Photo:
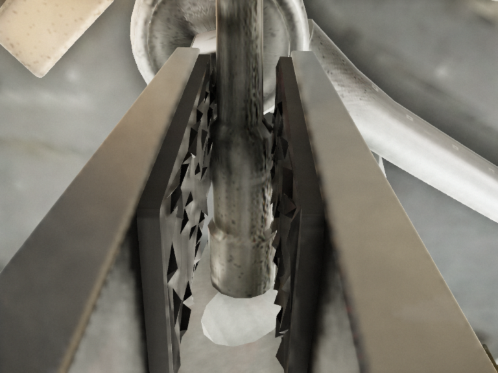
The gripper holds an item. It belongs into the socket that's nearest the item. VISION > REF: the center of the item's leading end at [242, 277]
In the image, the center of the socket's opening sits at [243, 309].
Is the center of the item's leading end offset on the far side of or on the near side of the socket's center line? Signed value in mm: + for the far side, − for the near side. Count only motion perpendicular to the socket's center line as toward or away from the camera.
3.5
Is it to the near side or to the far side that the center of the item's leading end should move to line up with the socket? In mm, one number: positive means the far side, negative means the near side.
-3.5
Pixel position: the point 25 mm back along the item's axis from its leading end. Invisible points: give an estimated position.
[241, 176]
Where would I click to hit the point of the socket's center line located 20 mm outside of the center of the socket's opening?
[208, 239]
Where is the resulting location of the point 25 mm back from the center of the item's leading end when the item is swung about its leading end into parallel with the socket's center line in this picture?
[196, 182]
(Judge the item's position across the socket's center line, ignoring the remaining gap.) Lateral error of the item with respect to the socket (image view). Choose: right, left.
Right
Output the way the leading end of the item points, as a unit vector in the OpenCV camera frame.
[0.00, 0.84, 0.55]
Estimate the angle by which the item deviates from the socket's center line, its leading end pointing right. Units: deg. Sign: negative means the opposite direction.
-18
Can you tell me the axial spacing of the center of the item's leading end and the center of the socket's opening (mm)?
5.1 mm
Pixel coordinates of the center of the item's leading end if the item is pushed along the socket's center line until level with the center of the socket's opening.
[250, 293]
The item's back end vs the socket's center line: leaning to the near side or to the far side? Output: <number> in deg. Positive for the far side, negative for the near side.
-7
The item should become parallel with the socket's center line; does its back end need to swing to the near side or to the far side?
far side
